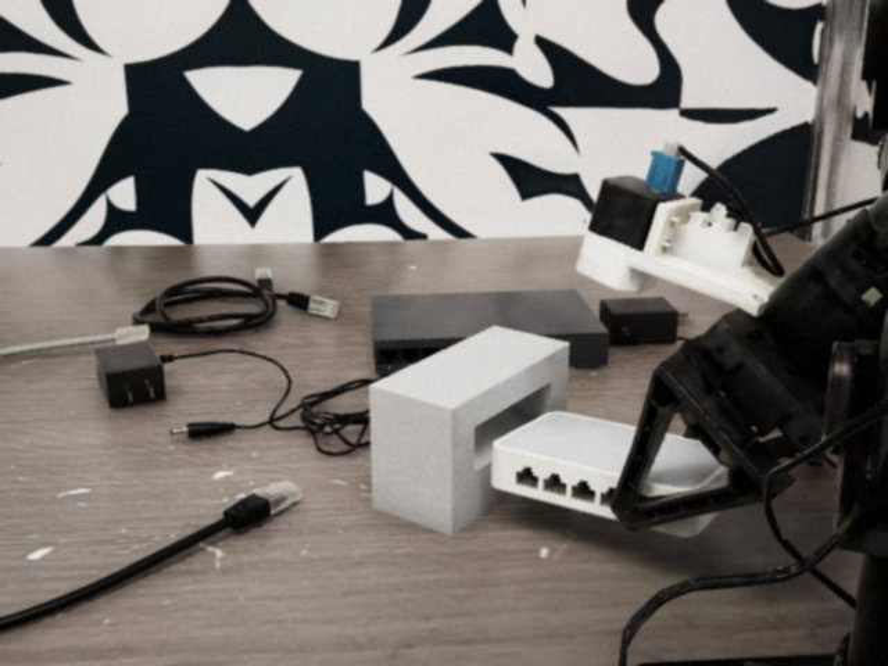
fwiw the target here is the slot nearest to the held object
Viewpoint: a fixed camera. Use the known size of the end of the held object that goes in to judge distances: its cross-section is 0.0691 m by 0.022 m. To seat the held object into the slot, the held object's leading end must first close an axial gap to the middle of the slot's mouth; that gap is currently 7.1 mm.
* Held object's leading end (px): (520, 446)
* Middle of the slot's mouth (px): (514, 425)
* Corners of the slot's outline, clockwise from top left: (474, 427), (551, 381), (549, 423), (474, 472)
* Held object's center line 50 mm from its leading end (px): (612, 467)
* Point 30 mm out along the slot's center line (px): (566, 439)
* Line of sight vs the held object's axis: 64 degrees
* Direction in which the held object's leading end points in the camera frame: [-0.84, -0.15, 0.53]
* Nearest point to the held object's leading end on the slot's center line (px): (526, 428)
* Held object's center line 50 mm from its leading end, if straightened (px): (609, 472)
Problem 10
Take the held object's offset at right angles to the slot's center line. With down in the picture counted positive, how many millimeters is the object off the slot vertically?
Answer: 9.3 mm
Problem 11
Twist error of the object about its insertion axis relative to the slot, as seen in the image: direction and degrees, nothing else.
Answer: clockwise 6°
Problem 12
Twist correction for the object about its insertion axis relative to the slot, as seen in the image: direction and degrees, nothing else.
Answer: counterclockwise 6°
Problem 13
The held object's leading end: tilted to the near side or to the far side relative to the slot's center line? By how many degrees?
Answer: Near side, 2 degrees
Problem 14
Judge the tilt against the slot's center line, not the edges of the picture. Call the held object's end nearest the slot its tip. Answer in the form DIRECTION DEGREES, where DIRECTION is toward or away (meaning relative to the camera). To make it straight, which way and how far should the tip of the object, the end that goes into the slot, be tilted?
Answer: away 2
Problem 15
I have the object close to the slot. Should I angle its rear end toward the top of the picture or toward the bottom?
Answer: Bottom
